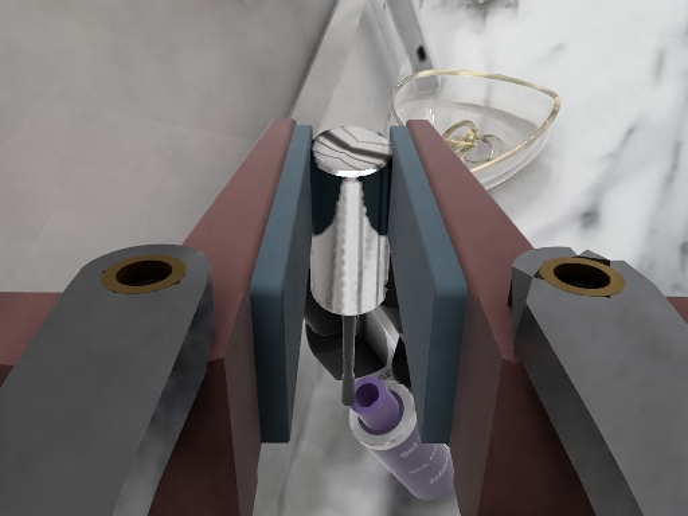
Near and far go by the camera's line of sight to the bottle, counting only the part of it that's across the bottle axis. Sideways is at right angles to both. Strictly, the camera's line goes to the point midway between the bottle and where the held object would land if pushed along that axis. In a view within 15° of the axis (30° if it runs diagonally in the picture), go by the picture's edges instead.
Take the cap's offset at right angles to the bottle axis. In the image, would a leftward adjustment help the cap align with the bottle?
No
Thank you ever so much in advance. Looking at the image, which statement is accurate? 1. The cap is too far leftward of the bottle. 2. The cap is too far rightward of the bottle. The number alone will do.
1
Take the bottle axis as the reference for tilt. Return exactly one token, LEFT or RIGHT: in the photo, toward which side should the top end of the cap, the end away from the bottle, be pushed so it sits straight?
LEFT
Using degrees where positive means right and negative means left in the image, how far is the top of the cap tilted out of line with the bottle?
20.2°
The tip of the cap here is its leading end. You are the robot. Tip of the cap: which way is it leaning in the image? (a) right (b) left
b
